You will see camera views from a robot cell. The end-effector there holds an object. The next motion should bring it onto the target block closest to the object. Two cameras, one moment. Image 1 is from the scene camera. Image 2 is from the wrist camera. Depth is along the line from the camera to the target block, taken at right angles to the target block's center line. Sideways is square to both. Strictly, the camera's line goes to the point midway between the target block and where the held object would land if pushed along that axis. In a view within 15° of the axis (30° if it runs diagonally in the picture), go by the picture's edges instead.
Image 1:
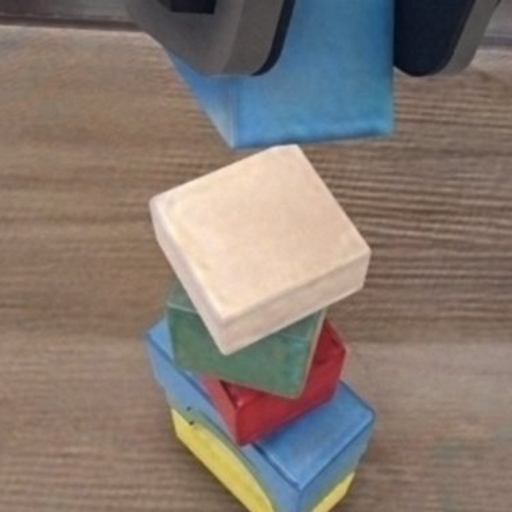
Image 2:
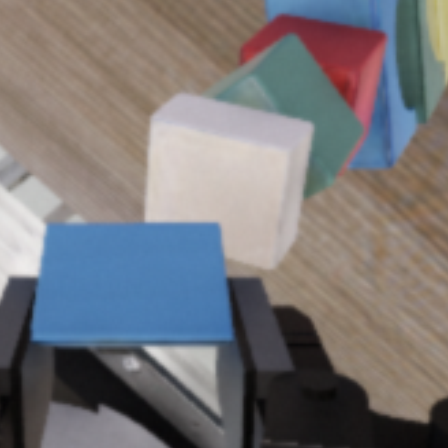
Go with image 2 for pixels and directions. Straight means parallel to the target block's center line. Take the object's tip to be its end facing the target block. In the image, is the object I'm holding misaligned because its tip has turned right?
No
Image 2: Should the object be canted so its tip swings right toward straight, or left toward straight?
Right
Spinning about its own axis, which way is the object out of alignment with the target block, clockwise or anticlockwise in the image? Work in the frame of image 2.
It's out anticlockwise.
